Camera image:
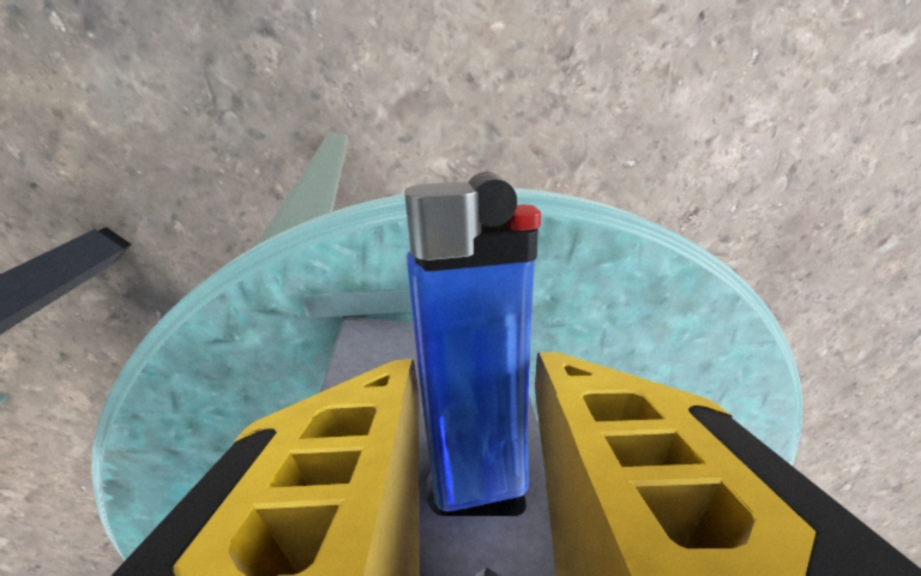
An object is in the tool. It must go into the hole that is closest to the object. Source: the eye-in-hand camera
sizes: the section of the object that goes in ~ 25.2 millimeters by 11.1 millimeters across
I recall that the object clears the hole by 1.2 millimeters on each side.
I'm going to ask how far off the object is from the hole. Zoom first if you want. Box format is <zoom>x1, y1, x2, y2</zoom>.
<zoom>350, 126, 800, 576</zoom>
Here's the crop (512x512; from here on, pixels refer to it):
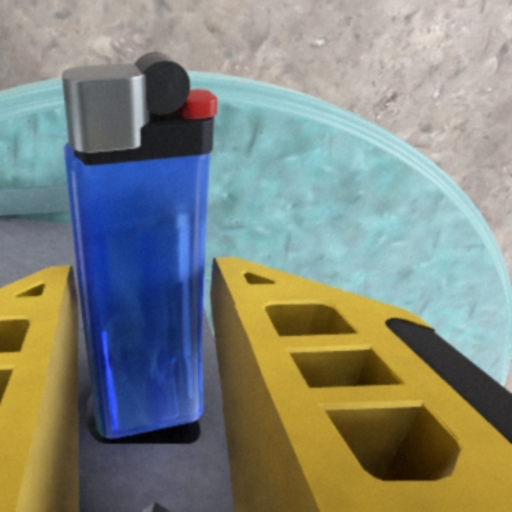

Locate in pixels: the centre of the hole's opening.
(143, 418)

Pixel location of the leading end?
(148, 411)

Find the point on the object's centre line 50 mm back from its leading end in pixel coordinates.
(143, 227)

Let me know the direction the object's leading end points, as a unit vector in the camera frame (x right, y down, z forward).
[0.04, 0.90, 0.44]

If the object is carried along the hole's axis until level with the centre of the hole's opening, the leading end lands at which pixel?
(144, 425)

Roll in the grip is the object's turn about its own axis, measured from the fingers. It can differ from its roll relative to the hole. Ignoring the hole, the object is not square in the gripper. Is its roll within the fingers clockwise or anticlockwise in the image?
Anticlockwise

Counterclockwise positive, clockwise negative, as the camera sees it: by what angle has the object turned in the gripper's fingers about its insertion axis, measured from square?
8°

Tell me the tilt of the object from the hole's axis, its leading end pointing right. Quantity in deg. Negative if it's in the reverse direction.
12

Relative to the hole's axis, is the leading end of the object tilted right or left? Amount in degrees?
Right, 12°

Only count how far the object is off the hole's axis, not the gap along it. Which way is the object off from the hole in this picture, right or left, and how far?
Right, 1 mm

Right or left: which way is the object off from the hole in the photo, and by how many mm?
Right, 1 mm

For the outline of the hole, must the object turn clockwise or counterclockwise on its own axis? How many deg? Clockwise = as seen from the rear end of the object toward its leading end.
Clockwise, 3°

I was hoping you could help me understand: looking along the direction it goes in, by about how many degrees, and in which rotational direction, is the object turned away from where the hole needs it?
3° counterclockwise

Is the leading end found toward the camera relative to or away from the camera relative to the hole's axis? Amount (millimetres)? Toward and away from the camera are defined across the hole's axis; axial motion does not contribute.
Toward, 2 mm

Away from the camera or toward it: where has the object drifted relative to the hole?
Toward it

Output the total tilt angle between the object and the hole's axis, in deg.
12°
